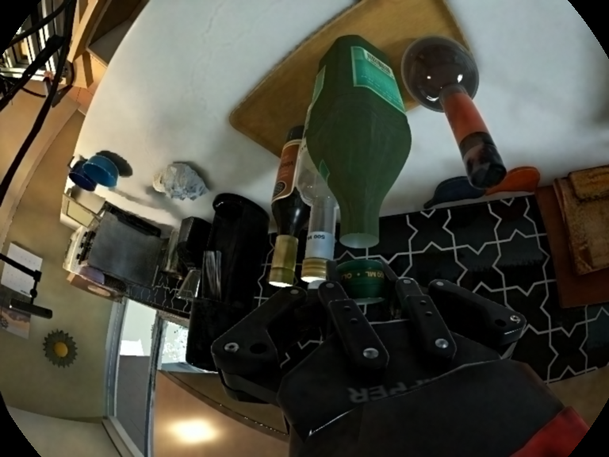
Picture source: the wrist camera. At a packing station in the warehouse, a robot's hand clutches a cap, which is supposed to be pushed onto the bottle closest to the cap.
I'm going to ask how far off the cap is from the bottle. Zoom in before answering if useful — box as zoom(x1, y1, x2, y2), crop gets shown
zoom(290, 220, 410, 340)
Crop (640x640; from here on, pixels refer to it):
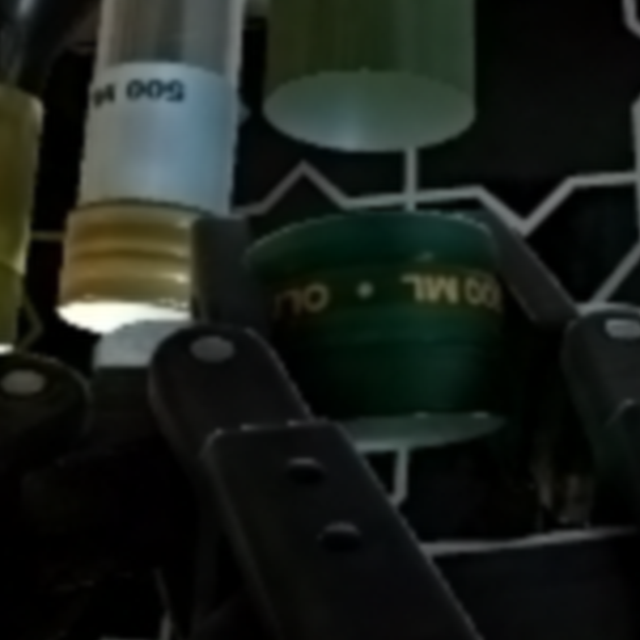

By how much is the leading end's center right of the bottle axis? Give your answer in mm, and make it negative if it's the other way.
0.5

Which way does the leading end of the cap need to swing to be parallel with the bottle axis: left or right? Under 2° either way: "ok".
right

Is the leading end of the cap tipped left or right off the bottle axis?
left

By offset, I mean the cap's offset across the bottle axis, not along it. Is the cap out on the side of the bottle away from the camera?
Yes

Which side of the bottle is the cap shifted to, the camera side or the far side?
The far side, 9.3 mm.

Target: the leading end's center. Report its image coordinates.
(368, 247)

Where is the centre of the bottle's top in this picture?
(369, 113)

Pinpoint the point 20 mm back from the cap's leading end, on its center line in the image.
(379, 409)

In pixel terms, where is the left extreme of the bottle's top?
(262, 110)

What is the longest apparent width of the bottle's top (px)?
213 px

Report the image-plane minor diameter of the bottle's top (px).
82 px

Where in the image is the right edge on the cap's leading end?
(495, 237)

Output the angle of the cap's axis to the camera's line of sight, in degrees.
74°

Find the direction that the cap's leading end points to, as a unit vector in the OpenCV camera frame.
[0.00, -0.90, 0.44]

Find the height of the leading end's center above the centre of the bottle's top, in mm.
13.8 mm

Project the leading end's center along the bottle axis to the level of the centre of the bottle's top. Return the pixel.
(372, 141)
